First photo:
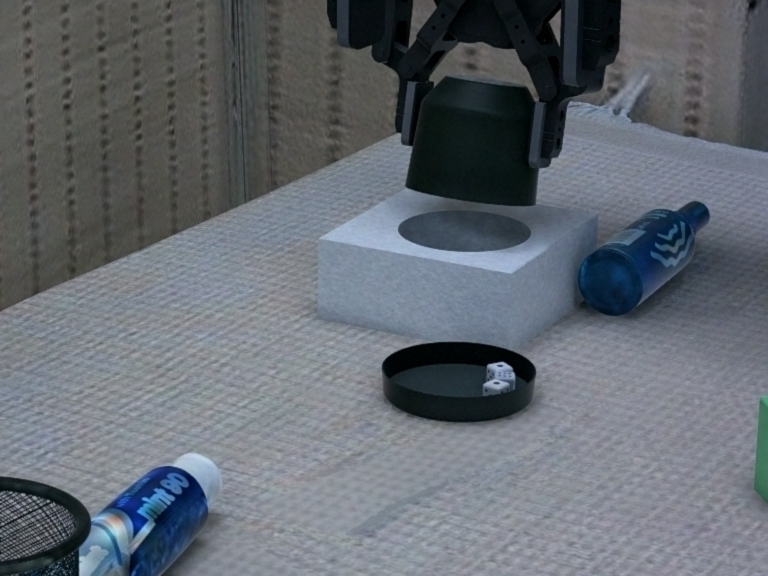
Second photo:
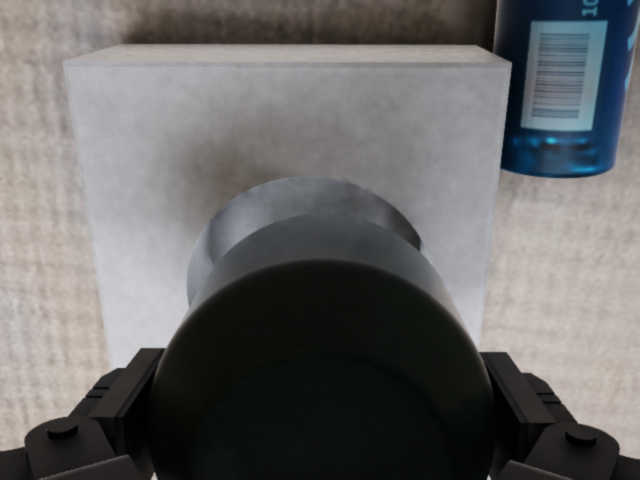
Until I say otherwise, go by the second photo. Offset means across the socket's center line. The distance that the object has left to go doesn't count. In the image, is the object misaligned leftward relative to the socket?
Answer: No

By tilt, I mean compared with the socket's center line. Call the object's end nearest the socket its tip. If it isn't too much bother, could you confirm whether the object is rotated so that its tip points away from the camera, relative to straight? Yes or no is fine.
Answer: Yes

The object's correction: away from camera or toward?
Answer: Toward the camera.

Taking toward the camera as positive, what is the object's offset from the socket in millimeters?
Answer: -4 mm

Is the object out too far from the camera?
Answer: Yes
